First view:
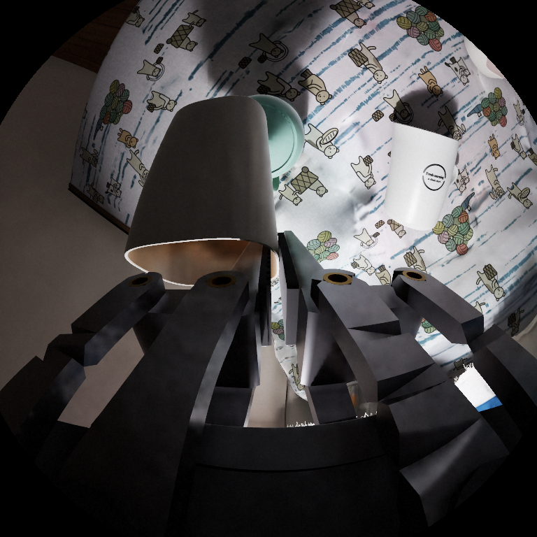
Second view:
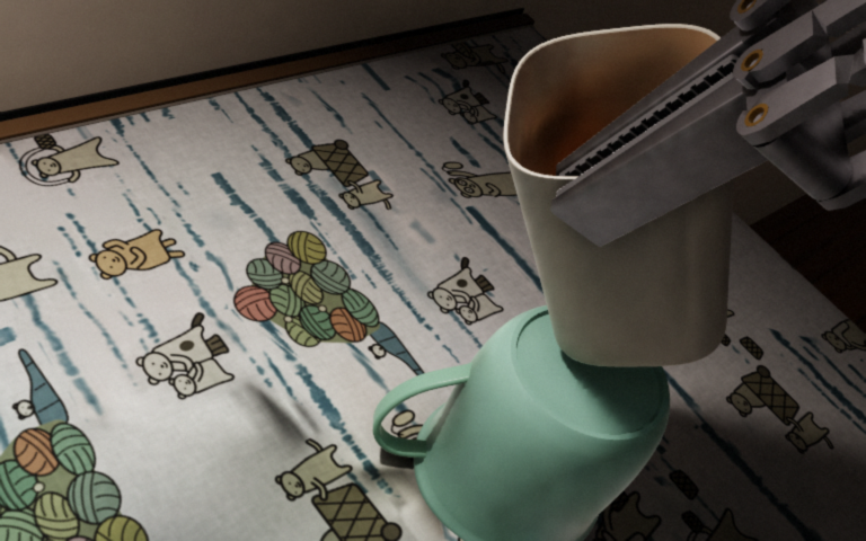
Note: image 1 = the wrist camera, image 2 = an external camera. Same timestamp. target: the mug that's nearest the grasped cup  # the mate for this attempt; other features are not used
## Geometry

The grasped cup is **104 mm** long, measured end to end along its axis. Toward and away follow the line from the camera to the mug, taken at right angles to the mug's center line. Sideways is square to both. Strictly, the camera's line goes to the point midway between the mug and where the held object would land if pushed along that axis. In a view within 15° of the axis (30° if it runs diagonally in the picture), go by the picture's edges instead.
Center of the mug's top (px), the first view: (257,139)
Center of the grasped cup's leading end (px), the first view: (222,133)
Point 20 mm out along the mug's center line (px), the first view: (253,143)
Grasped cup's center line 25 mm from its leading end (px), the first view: (218,155)
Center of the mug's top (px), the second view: (591,368)
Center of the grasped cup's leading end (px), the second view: (638,299)
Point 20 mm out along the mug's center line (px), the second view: (614,338)
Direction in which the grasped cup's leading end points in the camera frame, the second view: [0.23, 0.63, 0.74]
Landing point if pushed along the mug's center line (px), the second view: (612,332)
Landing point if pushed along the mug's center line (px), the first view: (230,131)

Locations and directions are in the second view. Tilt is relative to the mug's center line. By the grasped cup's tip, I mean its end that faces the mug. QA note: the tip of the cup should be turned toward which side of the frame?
Left

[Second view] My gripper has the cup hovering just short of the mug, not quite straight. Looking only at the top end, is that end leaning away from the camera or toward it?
Toward the camera.

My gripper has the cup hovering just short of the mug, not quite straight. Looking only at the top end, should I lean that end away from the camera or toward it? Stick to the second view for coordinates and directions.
Away from the camera.

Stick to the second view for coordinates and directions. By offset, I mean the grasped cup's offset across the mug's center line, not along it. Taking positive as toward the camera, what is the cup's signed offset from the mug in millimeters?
-24.4 mm

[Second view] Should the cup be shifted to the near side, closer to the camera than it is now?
Yes
